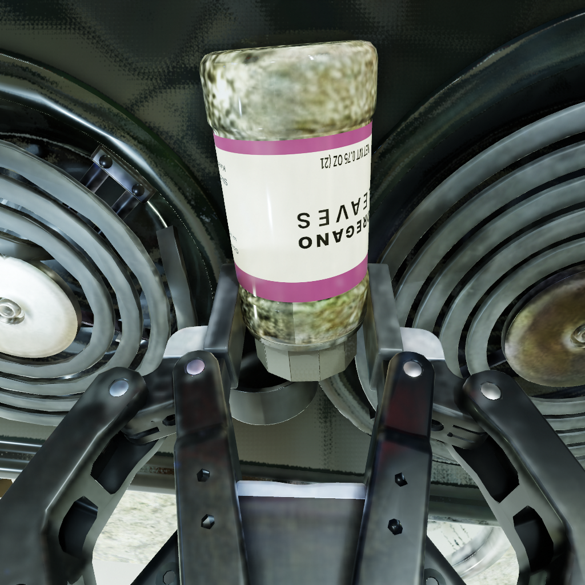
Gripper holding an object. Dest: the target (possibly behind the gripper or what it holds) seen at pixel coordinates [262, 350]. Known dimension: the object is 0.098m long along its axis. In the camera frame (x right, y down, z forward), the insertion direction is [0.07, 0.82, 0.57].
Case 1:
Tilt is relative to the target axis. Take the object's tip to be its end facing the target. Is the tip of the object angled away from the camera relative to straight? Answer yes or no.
no

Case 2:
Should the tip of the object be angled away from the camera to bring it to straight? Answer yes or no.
yes

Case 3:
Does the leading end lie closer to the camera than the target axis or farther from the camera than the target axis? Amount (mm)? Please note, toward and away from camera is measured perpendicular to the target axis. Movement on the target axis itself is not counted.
7.3 mm closer

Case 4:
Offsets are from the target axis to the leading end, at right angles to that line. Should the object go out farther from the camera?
Yes
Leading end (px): (306, 346)
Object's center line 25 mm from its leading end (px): (303, 291)
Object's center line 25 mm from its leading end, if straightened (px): (303, 293)
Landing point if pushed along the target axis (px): (307, 358)
